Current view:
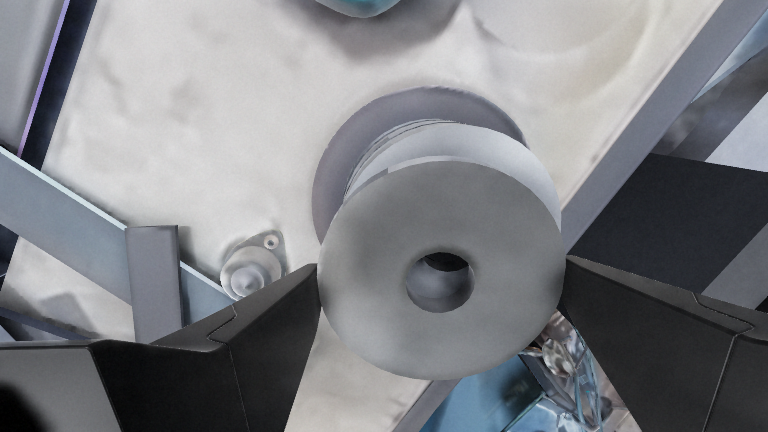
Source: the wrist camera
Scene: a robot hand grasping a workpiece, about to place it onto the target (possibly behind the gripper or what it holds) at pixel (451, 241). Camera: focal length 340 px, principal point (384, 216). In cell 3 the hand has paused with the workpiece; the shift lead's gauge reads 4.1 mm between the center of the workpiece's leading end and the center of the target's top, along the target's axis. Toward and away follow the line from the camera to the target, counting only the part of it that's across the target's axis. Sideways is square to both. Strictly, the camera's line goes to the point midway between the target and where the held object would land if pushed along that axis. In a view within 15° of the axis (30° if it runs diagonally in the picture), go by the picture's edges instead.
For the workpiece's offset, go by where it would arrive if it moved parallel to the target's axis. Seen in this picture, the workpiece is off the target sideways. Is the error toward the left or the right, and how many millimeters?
Toward the left, 8.8 mm
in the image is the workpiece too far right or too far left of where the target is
too far left
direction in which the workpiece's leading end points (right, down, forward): [0.01, -0.33, 0.94]
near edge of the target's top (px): (395, 142)
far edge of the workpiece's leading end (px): (484, 351)
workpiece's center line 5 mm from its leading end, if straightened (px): (440, 278)
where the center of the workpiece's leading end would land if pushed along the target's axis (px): (433, 264)
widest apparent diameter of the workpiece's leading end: 232 px
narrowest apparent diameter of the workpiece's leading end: 205 px
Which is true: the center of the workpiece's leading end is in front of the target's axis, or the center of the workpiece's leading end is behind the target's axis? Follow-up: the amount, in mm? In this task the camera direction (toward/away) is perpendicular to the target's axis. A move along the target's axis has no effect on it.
4.2 mm behind
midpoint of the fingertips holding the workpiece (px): (432, 275)
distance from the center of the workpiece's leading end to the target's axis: 9.8 mm
